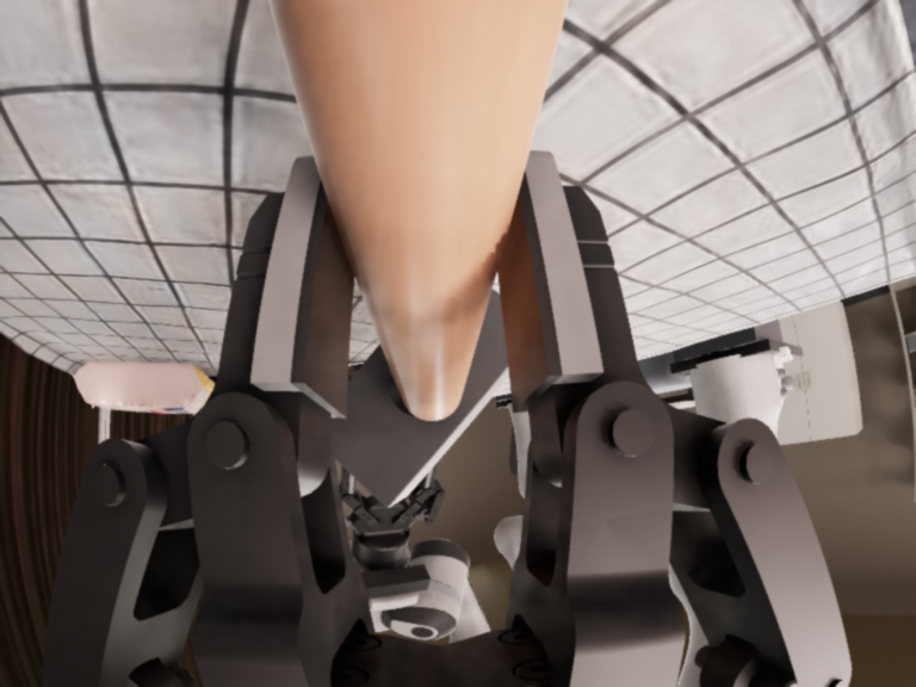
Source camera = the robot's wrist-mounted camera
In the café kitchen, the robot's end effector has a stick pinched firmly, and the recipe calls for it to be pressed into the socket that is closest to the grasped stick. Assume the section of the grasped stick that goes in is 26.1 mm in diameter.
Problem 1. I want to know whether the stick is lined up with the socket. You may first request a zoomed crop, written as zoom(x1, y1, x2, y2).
zoom(310, 320, 490, 500)
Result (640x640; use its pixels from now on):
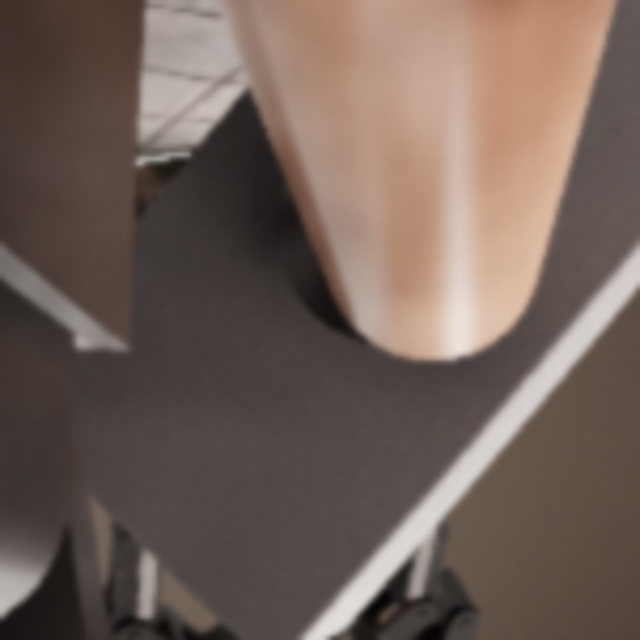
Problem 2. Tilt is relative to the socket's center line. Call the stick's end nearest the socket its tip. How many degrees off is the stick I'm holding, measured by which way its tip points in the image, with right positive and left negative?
-9°
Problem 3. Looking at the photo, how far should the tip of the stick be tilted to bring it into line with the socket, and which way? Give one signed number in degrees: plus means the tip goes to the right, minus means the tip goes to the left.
9°
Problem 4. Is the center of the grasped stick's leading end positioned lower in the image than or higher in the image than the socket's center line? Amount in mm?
4 mm lower
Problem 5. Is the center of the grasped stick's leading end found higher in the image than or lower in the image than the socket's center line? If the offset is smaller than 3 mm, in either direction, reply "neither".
lower
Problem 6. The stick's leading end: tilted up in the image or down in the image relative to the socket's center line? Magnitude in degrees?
6° down
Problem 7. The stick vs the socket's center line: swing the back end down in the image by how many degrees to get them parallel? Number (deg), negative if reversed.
6
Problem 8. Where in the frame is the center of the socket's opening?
(390, 225)
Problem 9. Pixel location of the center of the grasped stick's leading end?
(432, 255)
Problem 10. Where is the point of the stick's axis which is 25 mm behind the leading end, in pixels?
(430, 204)
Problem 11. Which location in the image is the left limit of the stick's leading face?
(325, 252)
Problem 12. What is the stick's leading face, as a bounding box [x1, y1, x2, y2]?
[326, 153, 538, 360]
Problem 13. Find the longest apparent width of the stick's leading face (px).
213
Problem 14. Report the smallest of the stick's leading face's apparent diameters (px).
207
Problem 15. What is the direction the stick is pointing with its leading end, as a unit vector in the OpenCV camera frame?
[-0.05, 0.33, 0.94]
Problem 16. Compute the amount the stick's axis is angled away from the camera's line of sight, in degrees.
12
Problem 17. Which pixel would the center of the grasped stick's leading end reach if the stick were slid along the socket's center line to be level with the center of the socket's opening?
(436, 258)
